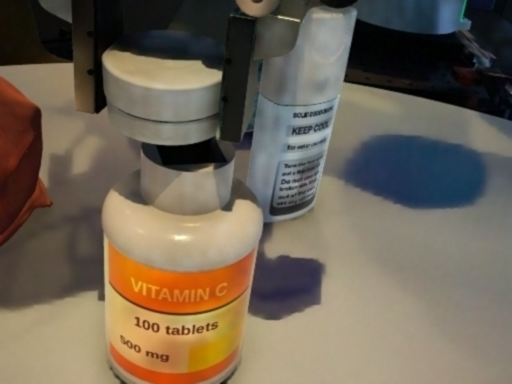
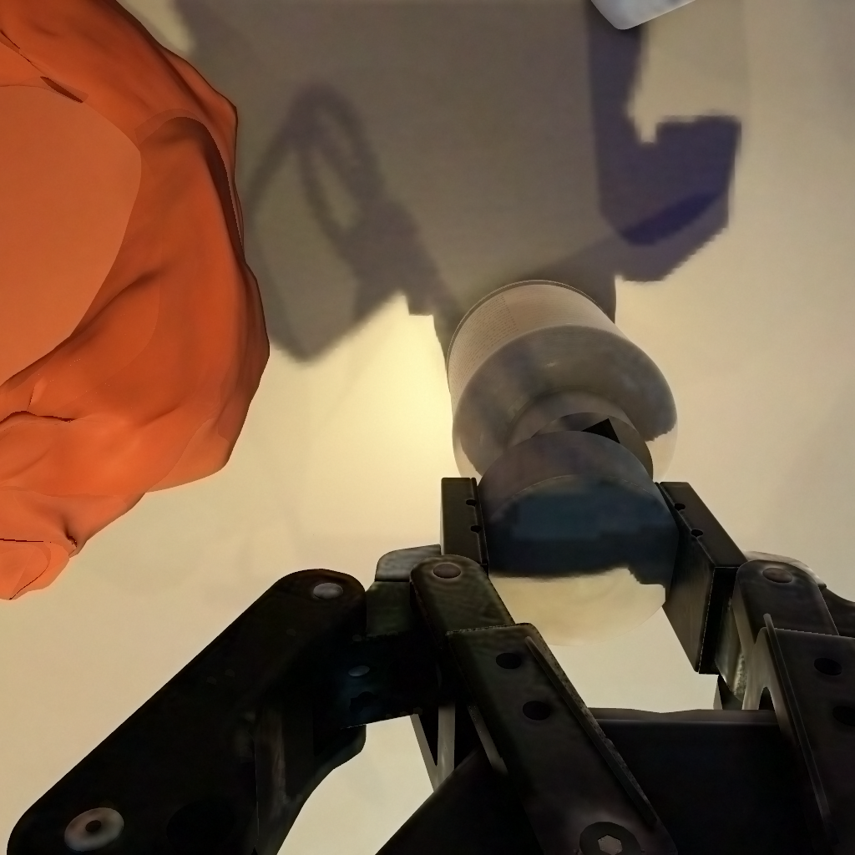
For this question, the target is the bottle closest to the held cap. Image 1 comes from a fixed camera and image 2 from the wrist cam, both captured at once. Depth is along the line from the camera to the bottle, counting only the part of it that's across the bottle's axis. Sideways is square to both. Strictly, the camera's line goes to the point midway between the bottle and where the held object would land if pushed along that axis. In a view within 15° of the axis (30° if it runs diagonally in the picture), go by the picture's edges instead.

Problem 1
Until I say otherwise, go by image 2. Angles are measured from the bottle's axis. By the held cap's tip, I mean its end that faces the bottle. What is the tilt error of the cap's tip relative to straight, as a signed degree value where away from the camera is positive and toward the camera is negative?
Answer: -5°

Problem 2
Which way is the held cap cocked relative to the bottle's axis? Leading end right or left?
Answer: Right

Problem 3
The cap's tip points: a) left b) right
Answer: b
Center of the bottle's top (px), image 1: [188, 148]
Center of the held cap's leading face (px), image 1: [169, 111]
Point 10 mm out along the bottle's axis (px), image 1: [190, 120]
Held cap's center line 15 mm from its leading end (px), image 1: [170, 68]
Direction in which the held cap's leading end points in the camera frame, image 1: [-0.10, 0.78, 0.61]
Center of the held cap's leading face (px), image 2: [562, 512]
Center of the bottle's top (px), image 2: [583, 477]
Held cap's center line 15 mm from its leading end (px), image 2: [574, 554]
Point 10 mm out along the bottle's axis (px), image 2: [592, 497]
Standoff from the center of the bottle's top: 12.9 mm
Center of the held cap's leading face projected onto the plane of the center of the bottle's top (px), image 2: [553, 487]
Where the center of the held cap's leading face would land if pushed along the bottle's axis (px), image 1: [168, 147]

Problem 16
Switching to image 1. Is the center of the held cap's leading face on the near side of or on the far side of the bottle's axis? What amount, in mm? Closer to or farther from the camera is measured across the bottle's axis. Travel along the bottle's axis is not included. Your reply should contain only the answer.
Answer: Near side, 0.6 mm

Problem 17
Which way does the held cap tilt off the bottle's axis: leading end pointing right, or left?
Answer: Right

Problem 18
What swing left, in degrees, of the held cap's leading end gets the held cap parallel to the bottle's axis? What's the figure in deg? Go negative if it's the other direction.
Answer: 2
